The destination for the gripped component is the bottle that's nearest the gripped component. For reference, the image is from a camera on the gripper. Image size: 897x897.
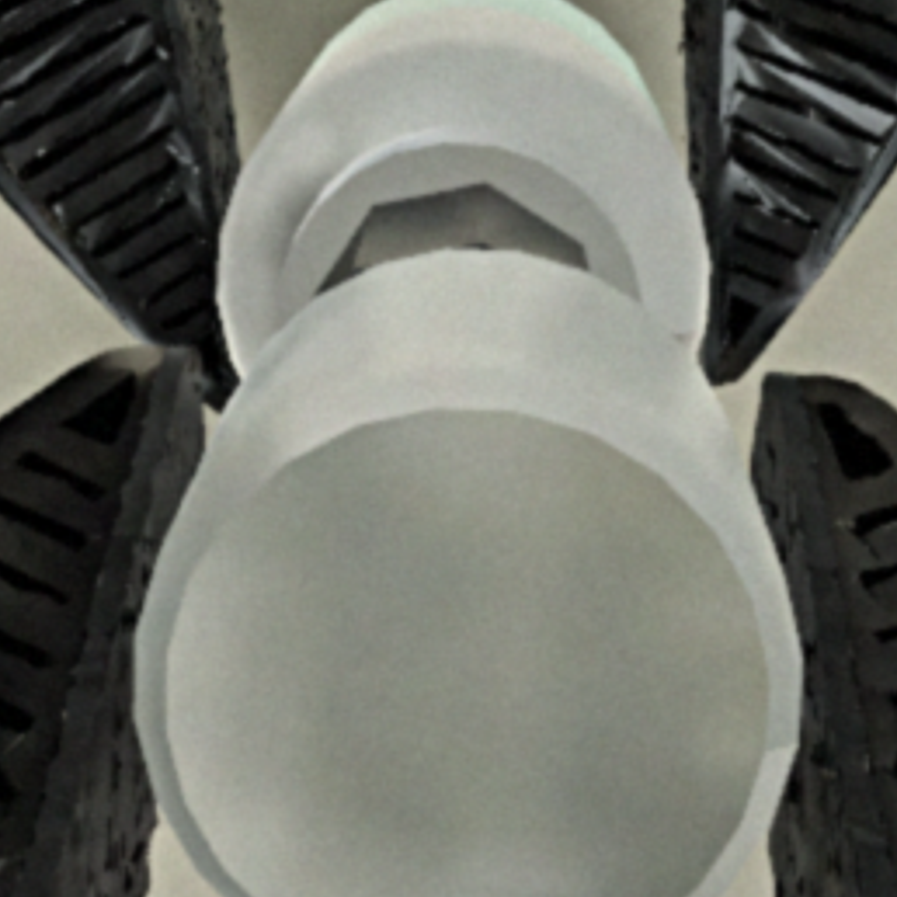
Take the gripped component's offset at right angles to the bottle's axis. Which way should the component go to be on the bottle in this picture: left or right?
left
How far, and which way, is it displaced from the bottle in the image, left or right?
2.0 mm right
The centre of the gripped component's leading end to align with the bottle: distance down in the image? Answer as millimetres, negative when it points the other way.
+2.8
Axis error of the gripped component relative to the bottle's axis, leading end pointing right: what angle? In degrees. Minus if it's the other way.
0.0
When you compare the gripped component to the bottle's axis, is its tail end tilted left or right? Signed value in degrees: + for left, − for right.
0.0
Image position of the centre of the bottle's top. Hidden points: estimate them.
(450, 408)
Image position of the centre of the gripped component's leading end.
(474, 513)
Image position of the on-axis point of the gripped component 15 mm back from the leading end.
(470, 609)
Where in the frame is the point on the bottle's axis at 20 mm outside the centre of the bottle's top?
(441, 497)
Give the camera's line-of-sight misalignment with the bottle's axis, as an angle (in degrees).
14.2°
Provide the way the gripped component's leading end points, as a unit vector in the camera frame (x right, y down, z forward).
[0.03, -0.14, 0.99]
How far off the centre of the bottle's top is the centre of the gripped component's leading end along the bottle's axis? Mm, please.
Hard to tell from nearly end-on: about 28 to 45 mm. A side view would settle it.
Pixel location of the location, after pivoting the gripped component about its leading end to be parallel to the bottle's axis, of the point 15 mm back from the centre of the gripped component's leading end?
(470, 610)
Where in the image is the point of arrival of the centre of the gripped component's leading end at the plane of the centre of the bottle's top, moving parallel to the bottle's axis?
(481, 365)
